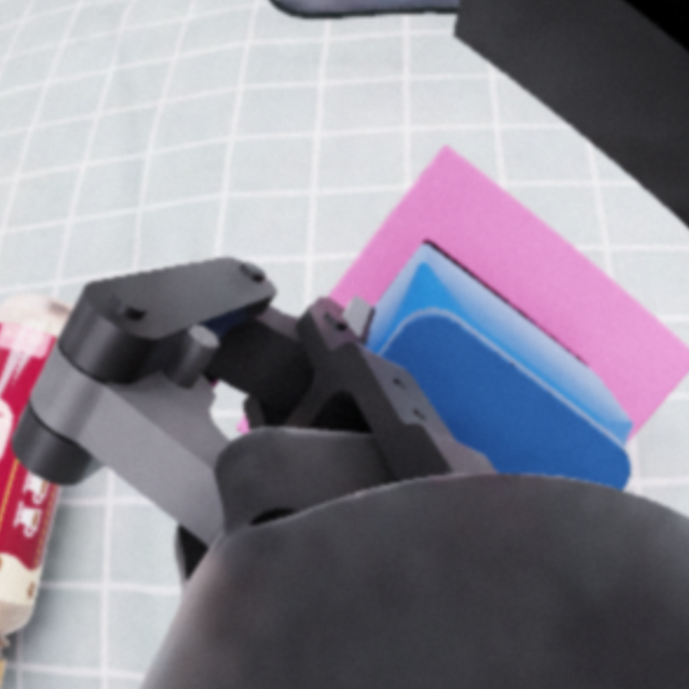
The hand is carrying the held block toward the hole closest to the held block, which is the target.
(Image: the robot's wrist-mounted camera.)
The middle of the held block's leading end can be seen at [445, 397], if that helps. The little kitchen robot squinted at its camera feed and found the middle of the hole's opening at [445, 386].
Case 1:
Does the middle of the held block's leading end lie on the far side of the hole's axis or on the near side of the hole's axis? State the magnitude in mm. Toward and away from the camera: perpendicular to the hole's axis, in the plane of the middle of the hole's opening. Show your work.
Leading end at [445, 397], hole at [445, 386]
Gap along the axis ≈ 23.1 mm
Pushed straight in, it lands at [442, 374]
Its miss has a component of 12.4 px to the near side
Scale that way ≈ 3.09 px/mm
Offset = 12.4 / 3.09 = 4.0 mm
So: 4.0 mm to the near side
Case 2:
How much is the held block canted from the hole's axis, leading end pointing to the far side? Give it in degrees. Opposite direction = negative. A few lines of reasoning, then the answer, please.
If it were straight, the held block would be seen about 19° from end-on
It's seen about 19° from end-on
Its back end leans 19 - 19 = 0°
So: 0
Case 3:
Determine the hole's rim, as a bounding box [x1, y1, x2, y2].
[298, 237, 591, 517]
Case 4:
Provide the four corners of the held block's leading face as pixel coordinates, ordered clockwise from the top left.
[423, 240], [600, 377], [465, 534], [292, 418]
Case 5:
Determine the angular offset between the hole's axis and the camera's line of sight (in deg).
18
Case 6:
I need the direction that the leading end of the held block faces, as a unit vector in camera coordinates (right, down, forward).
[-0.04, -0.36, 0.93]
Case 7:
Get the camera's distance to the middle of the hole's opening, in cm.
22.5 cm
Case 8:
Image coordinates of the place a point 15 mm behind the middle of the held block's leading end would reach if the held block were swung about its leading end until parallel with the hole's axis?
[448, 415]
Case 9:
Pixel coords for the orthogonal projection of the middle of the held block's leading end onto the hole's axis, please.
[449, 410]
